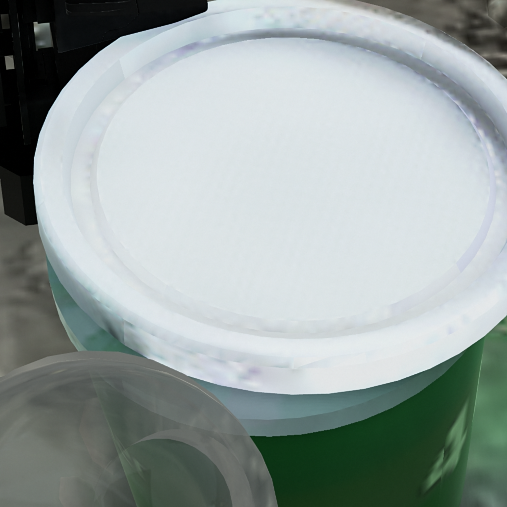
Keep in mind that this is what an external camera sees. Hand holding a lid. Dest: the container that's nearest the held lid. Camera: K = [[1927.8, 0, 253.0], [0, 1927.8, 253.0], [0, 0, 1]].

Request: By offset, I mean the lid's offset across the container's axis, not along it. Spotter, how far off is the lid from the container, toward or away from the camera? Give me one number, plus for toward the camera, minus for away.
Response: -7 mm

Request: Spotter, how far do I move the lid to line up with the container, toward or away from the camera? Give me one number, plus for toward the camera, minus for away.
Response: +7 mm

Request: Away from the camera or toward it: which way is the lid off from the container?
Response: away

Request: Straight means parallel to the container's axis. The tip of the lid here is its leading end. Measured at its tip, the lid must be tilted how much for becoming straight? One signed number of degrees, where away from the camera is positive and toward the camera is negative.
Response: +3°

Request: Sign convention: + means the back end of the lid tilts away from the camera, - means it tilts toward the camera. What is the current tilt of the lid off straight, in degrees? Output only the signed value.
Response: +3

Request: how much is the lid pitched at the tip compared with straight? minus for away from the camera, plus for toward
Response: +3°

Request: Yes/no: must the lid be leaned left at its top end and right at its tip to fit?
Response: yes

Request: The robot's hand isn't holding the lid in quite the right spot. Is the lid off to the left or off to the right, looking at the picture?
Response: It's off to the right.

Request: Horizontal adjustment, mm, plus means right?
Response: -9 mm

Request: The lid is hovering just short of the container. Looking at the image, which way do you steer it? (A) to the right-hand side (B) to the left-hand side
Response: B
